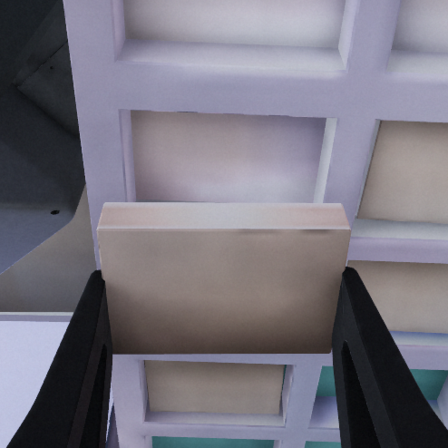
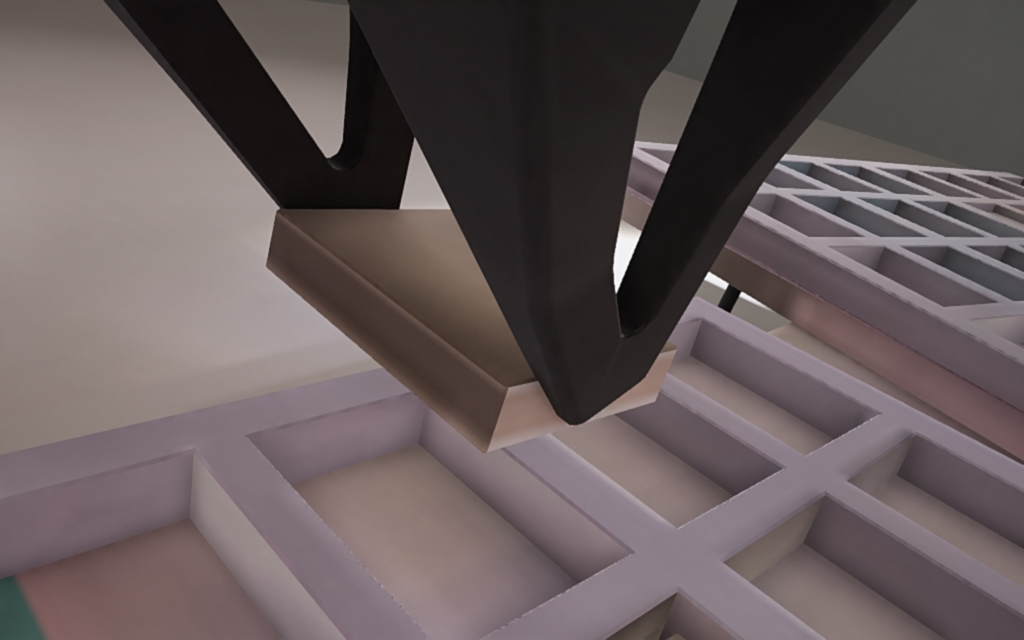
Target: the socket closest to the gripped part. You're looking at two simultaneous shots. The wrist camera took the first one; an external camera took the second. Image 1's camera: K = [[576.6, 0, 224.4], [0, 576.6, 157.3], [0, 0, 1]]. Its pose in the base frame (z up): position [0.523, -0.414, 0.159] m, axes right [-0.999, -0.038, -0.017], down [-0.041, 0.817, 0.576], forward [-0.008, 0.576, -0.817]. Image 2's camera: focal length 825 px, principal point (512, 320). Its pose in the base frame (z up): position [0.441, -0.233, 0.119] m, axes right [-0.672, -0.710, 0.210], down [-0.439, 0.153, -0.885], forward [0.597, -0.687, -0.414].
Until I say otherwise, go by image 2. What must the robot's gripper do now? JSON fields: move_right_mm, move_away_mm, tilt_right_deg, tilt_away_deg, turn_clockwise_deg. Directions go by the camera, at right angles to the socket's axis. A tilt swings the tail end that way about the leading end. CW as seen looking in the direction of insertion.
{"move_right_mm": 1.9, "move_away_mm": 1.5, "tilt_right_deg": -5, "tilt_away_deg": -2, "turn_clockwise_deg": 1}
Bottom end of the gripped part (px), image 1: (222, 266)
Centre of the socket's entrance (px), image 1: (226, 177)
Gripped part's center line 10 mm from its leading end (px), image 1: (223, 297)
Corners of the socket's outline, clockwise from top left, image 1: (119, 109), (338, 118), (318, 236), (128, 228)
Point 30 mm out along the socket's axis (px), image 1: (224, 254)
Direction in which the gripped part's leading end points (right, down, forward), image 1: [-0.02, -0.51, 0.86]
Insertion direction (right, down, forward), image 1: [0.02, -0.58, 0.82]
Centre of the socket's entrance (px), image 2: (436, 493)
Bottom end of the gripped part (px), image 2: (457, 334)
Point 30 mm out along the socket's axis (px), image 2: (469, 341)
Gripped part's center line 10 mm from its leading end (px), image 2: (475, 276)
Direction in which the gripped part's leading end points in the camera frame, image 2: [-0.29, 0.88, 0.38]
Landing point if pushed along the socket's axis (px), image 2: (423, 497)
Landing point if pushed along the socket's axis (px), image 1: (224, 184)

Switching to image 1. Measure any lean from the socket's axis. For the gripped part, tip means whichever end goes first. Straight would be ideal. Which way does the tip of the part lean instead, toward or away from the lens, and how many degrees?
Away from the lens, 4.3°

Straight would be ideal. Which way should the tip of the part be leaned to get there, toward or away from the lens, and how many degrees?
Toward the lens, 4.3°
